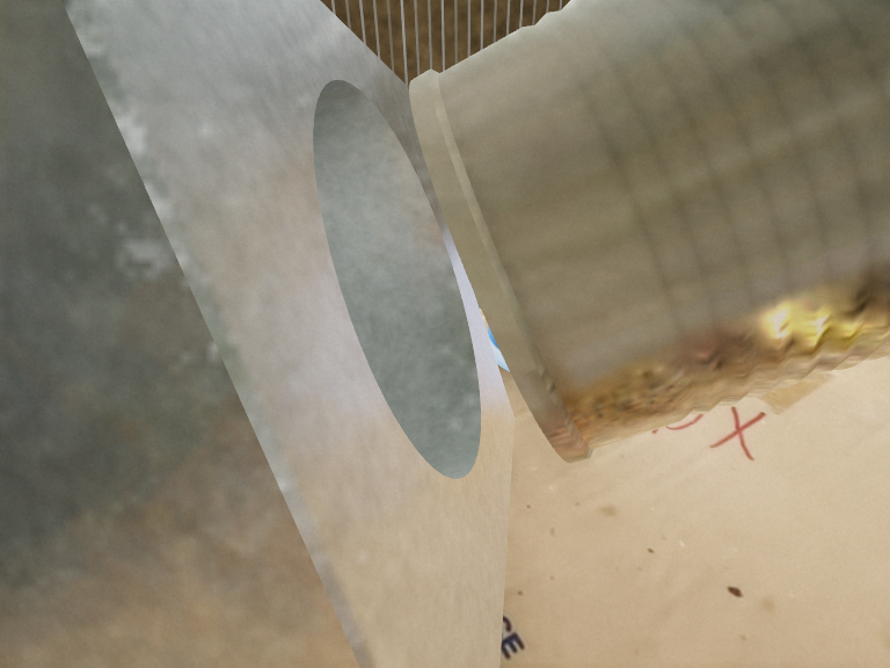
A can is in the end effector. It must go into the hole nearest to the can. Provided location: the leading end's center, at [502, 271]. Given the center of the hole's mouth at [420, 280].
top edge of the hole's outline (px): [358, 86]
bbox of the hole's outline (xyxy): [313, 80, 481, 477]
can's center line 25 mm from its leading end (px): [630, 216]
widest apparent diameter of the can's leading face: 413 px
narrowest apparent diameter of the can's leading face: 51 px
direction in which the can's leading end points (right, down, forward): [-0.89, 0.36, 0.27]
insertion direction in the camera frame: [-0.93, 0.27, 0.23]

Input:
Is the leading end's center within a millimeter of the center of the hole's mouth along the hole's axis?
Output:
no
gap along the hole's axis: 16.0 mm
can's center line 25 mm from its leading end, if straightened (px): [634, 230]
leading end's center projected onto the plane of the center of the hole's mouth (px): [426, 295]

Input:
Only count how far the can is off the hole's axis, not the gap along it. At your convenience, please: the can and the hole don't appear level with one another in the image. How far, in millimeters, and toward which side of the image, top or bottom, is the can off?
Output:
Toward the bottom, 3.1 mm

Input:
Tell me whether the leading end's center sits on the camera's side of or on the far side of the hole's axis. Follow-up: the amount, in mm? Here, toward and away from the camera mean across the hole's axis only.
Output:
0.7 mm to the far side

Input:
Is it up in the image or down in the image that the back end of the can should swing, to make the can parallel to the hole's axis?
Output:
down

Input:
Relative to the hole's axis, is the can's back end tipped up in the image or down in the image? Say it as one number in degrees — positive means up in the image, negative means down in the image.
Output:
5.9

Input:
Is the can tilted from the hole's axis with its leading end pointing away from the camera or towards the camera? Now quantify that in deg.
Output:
1.4 degrees away
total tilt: 6.1 degrees
